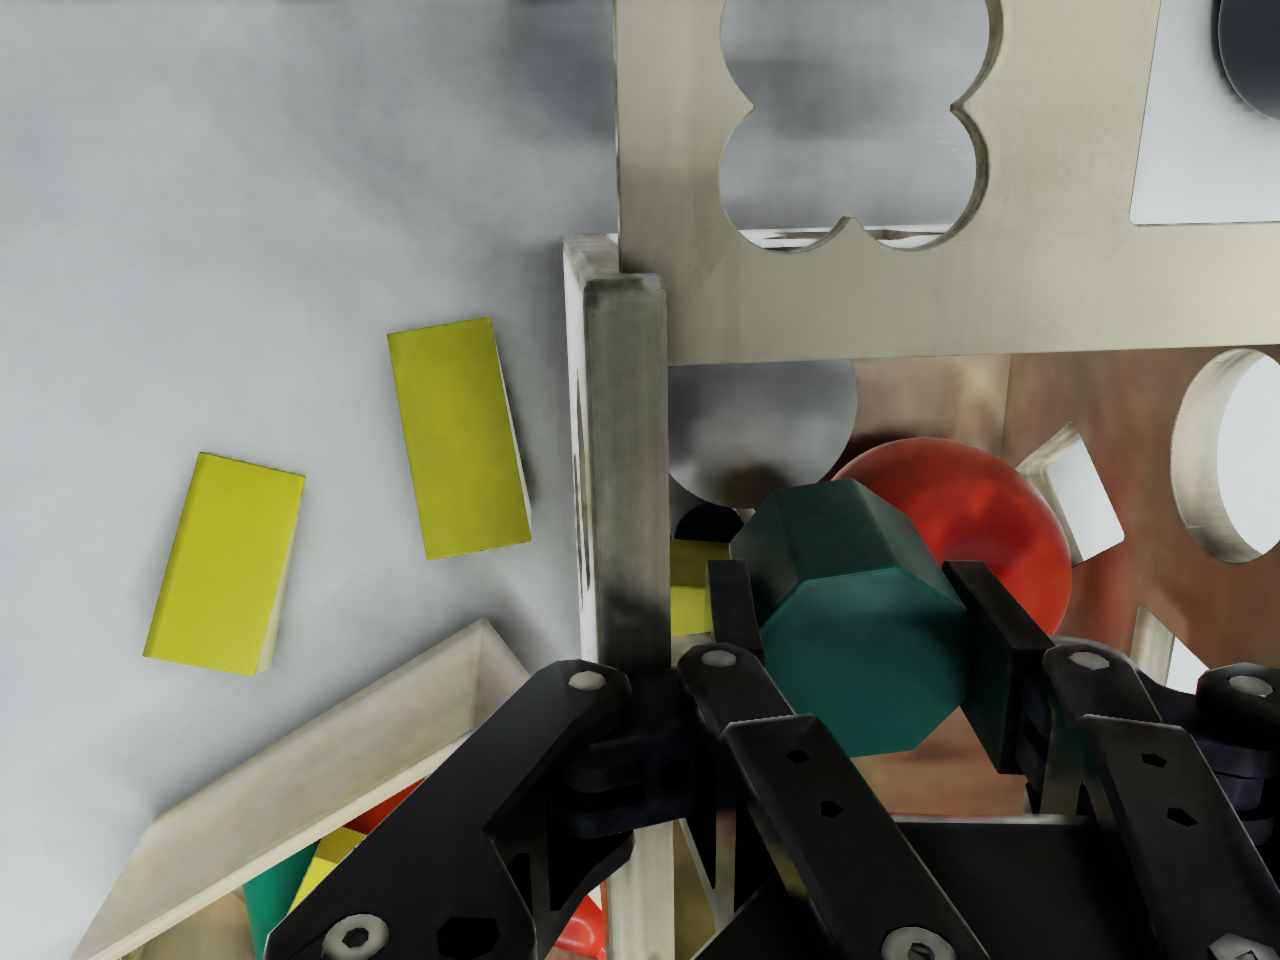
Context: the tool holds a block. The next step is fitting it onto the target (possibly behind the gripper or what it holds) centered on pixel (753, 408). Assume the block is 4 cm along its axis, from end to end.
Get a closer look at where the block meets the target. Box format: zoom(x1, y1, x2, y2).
zoom(510, 170, 1190, 850)
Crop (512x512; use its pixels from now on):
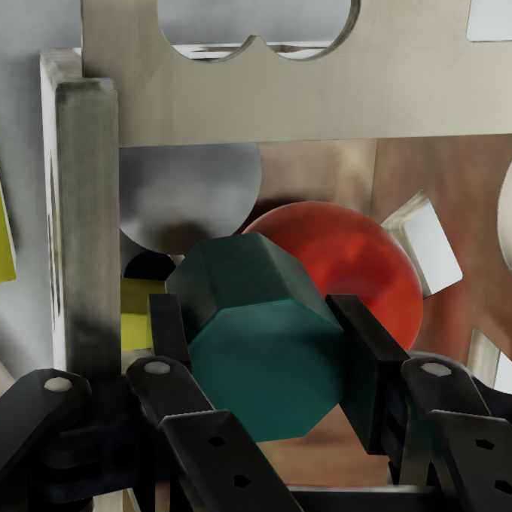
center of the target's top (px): [183, 179]
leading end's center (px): [234, 295]
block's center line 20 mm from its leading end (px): [247, 330]
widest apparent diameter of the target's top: 163 px
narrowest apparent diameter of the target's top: 152 px
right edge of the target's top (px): [262, 177]
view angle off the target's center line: 19°
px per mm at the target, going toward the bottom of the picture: 3.1
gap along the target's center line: 31 mm
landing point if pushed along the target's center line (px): [206, 257]
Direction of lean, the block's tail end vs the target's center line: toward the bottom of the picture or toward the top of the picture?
down
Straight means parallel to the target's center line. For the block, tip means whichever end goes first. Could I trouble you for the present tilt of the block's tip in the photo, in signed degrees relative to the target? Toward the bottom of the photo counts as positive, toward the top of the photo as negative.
-3°
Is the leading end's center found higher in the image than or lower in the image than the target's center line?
lower
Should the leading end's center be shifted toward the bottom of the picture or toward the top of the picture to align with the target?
up
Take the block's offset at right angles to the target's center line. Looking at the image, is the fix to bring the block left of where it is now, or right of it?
The fix is to bring it left.
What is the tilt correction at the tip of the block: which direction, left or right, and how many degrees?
Left, 8°
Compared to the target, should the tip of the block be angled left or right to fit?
Left.
